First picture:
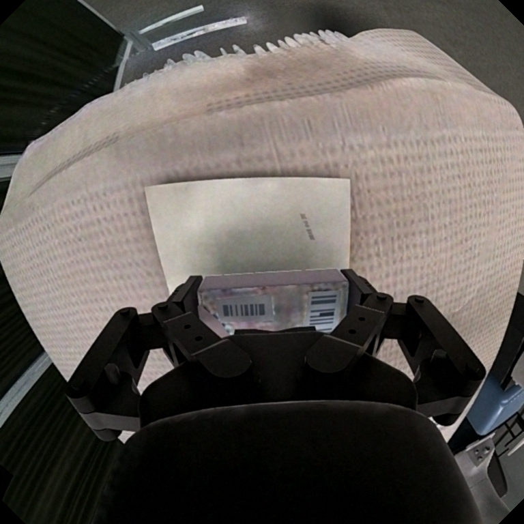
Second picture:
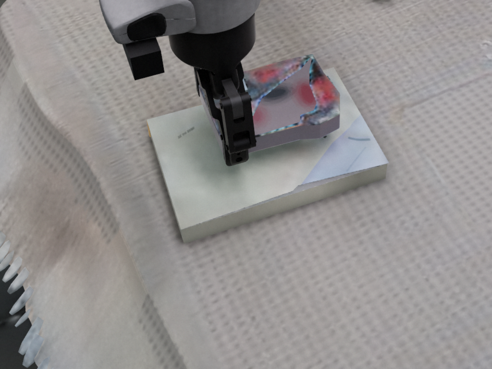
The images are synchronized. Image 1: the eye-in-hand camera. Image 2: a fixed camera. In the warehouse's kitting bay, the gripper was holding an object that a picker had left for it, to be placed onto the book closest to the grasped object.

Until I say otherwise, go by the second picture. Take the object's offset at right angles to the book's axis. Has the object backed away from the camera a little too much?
Yes

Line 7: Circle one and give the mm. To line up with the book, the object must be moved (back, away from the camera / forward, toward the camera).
Forward, toward the camera, 12.6 mm

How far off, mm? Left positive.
-12.3 mm

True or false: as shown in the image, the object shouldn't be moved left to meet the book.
False

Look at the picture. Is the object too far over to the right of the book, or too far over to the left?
right

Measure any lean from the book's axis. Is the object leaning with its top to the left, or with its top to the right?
Top to the left

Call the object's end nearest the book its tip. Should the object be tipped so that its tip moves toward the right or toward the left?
Its tip should move toward the left.

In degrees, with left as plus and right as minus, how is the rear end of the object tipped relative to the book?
+2°
